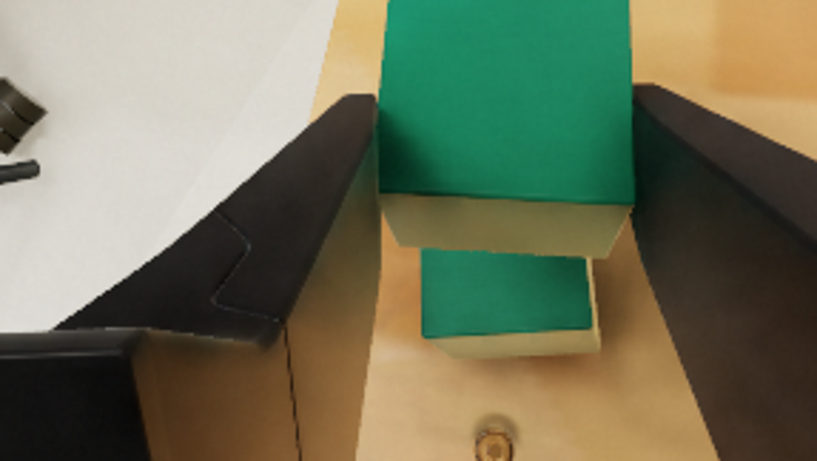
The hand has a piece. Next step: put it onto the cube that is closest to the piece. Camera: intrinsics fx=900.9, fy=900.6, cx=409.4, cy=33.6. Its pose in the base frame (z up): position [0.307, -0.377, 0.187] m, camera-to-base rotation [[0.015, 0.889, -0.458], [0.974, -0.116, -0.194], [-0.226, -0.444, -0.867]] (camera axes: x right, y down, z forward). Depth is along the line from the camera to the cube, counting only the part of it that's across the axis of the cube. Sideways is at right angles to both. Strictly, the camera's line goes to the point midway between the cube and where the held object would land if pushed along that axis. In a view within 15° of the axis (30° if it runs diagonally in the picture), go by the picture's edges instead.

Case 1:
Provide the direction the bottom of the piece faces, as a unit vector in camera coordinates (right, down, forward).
[0.09, 0.43, 0.90]

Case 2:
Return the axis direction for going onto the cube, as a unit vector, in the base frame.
[0.00, 0.00, -1.00]

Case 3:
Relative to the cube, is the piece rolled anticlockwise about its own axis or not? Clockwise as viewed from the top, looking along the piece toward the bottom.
No

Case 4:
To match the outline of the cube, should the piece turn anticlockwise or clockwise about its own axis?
Anticlockwise

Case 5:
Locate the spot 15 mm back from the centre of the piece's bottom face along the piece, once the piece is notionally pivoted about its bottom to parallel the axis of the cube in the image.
(488, 114)

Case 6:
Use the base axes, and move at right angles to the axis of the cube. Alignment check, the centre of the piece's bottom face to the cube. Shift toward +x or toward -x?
+x

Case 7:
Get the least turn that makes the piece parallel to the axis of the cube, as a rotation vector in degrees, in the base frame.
[8, -2, 0]

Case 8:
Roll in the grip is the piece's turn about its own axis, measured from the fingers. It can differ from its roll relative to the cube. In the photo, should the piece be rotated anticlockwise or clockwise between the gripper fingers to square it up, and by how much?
It should be rotated 7° anticlockwise between the fingers.

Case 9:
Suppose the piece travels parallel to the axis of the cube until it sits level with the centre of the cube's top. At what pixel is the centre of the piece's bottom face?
(529, 214)

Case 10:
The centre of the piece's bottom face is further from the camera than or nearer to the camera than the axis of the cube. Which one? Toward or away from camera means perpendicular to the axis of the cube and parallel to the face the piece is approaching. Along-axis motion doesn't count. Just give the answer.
Further

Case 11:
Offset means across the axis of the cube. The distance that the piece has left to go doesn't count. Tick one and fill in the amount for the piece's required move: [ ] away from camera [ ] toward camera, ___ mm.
Toward camera, 2.9 mm

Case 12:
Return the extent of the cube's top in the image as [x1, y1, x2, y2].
[416, 159, 594, 338]

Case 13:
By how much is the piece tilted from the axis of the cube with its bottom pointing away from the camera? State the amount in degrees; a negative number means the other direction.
5

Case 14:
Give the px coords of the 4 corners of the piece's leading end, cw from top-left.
(411, 57), (605, 63), (608, 259), (395, 247)

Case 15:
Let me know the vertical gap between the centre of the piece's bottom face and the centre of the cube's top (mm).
33.0

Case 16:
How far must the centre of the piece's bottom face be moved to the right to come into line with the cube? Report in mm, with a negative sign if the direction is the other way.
-7.2

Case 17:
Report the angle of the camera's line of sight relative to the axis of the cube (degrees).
16

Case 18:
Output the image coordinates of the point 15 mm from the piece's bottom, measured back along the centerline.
(504, 116)

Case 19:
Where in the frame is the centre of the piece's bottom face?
(504, 152)

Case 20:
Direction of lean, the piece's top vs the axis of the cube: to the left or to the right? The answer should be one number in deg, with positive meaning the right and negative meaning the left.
6

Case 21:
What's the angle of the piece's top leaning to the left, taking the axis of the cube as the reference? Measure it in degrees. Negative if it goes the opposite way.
-6
